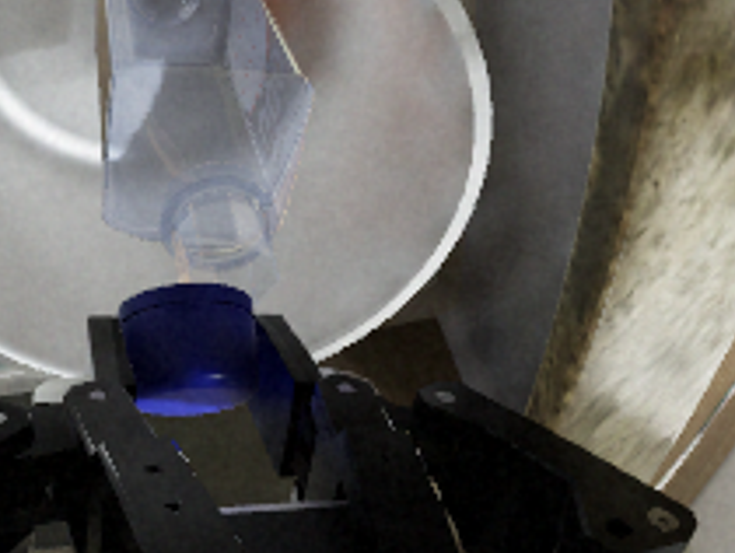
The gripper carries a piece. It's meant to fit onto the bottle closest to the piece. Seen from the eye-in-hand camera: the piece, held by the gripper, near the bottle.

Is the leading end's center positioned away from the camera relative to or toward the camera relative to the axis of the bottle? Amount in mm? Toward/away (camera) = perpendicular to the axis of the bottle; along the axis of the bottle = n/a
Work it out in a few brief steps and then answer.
Leading end at (184, 309), bottle at (230, 280)
Gap along the axis ≈ 11.6 mm
Pushed straight on, it lands at (180, 274)
Its miss has a component of 14.8 px toward the camera
Scale that way ≈ 2.88 px/mm
Offset = 14.8 / 2.88 = 5.1 mm
Final answer: 5.1 mm toward
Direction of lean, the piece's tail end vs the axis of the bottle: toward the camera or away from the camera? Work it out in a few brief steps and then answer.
If it were straight, the piece would be seen about 48° from end-on
It's seen about 69° from end-on
Its tail end leans 69 - 48 = 21° away from the camera, so its leading end points toward the camera
Final answer: away
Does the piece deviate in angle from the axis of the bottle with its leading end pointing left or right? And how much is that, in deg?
3° right
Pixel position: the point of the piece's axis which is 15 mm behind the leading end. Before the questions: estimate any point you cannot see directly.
(189, 372)
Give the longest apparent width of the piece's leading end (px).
136
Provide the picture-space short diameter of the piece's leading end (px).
49
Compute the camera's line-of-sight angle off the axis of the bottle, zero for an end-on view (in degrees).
46
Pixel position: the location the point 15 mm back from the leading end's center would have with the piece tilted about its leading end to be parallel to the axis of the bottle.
(191, 360)
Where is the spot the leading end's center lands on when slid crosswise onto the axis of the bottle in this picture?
(237, 315)
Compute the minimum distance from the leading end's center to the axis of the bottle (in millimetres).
13.0
